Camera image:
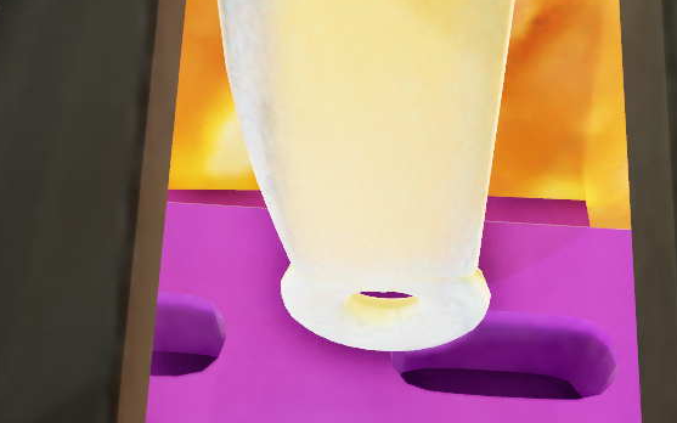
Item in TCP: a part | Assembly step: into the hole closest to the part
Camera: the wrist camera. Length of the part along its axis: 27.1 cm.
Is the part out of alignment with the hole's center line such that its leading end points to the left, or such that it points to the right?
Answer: Right
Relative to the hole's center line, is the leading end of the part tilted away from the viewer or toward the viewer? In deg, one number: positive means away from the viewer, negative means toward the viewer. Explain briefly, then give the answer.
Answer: Leading end at [384, 339]
50 mm back along its center line: [389, 66]
If it were straight, that would be at [396, 144]
The difference has a component of 77.8 px away from the viewer
At about 11.14 px/mm, that's 77.8 / 11.14 = 7.0 mm
Its tail end leans asin(7.0 / 50) = 8° that way, so its leading end points toward the viewer
Answer: -8
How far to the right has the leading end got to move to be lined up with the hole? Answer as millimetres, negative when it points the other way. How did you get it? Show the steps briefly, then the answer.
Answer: Leading end at [384, 339], hole at [504, 353]
Gap along the axis ≈ 3.2 mm
Pushed straight in, it lands at [384, 348]
Its miss has a component of 118.6 px to the left
Scale that way ≈ 8.75 px/mm
Offset = 118.6 / 8.75 = 13.6 mm
Answer: 13.6
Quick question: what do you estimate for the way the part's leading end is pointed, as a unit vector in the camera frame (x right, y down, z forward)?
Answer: [-0.02, 0.63, 0.77]
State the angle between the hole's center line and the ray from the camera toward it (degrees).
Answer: 18 degrees
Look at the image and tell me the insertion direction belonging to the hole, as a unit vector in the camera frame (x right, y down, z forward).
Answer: [-0.04, 0.51, 0.86]
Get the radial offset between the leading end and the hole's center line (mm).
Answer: 13.8 mm
